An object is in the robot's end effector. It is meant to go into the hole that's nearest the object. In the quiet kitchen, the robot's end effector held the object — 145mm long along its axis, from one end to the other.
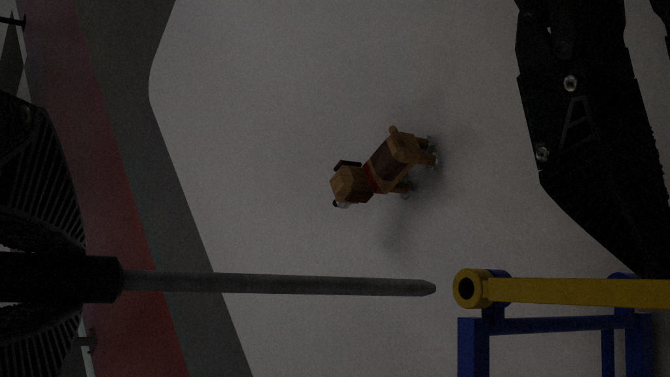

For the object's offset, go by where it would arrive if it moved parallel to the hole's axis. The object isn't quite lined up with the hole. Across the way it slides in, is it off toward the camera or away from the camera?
away

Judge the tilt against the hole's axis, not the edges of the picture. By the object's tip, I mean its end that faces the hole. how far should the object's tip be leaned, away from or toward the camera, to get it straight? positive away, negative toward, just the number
+5°

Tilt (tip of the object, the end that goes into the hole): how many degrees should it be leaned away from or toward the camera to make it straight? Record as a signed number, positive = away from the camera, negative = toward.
5°

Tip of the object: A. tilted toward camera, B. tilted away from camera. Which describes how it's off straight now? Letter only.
A
